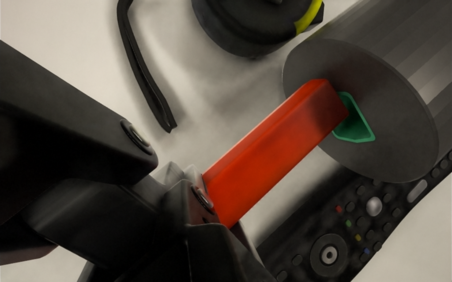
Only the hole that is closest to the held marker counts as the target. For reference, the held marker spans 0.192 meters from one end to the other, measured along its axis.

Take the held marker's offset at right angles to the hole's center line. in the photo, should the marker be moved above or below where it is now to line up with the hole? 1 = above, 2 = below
2

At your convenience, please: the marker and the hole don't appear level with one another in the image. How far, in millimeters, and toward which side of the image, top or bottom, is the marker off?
Toward the top, 10.5 mm

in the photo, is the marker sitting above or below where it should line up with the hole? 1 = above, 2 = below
1

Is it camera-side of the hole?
Yes.

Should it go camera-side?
No.

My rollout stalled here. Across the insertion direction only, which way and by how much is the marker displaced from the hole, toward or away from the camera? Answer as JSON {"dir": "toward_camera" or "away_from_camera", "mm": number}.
{"dir": "toward_camera", "mm": 8.3}

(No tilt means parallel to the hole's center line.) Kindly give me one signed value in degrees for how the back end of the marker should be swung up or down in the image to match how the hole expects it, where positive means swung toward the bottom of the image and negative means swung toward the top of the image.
-2.5°

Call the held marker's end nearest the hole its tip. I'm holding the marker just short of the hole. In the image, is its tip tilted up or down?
Up

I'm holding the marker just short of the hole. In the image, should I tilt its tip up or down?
Down
